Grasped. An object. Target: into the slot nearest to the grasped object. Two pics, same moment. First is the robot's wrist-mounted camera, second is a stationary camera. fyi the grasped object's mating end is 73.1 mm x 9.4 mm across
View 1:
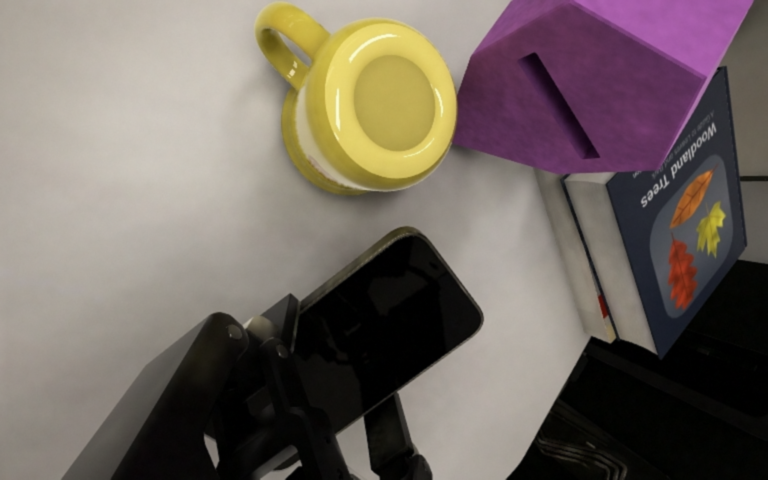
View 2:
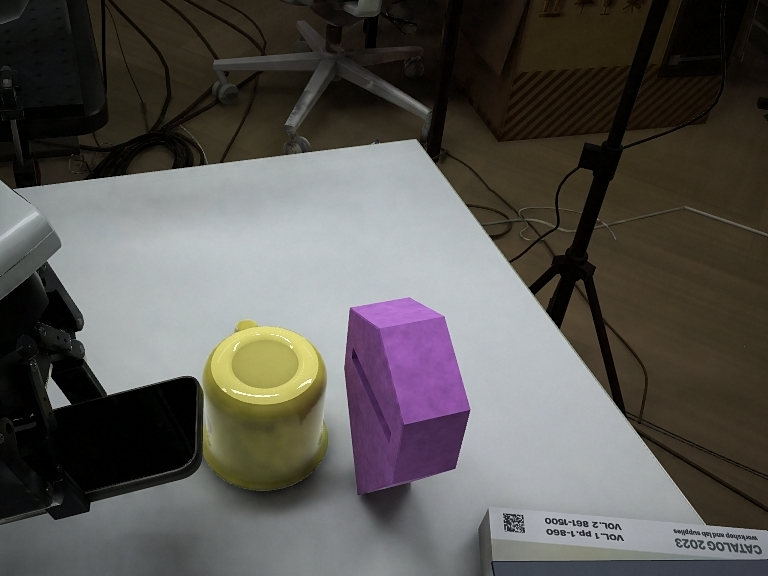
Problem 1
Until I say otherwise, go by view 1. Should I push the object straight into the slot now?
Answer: Not yet. Swing the object's rear end 19° right and 7° towards the camera, pivoting on its leading end. Move the object 4.9 mm away from the camera. Then push it straight in.
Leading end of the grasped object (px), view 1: [453, 273]
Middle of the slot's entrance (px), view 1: [561, 112]
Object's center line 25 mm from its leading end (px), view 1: [413, 303]
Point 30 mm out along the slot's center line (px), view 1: [532, 154]
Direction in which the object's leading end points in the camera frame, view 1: [0.79, -0.61, -0.08]
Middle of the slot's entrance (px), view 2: [370, 393]
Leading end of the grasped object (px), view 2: [201, 420]
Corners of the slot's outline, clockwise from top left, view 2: [352, 346], [391, 432], [389, 444], [351, 358]
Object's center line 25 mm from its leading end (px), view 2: [161, 430]
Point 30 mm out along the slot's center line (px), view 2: [325, 402]
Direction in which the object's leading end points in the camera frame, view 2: [0.97, -0.25, -0.03]
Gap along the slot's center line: 107.8 mm
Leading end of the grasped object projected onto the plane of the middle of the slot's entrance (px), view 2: [369, 385]
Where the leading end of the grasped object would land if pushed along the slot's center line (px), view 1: [564, 106]

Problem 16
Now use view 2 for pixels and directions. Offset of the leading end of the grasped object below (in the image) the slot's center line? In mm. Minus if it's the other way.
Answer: -4.9
